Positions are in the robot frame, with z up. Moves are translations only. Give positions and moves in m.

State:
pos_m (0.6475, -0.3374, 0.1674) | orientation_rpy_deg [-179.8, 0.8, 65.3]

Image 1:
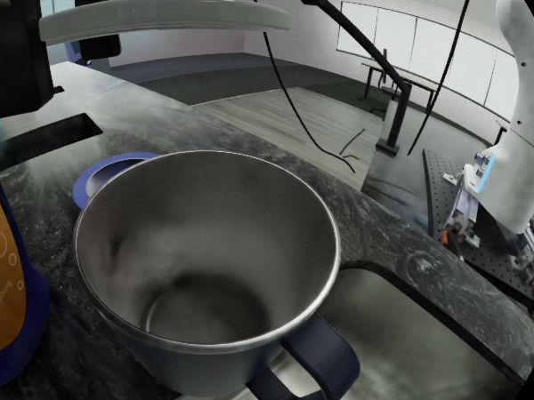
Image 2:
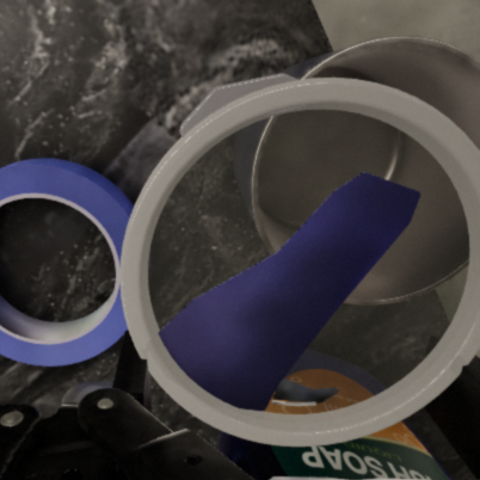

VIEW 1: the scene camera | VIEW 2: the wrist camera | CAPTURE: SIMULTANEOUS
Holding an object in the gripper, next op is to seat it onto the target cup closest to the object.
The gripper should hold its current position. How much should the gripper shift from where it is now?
(0.0000, 0.0000, 0.0000)
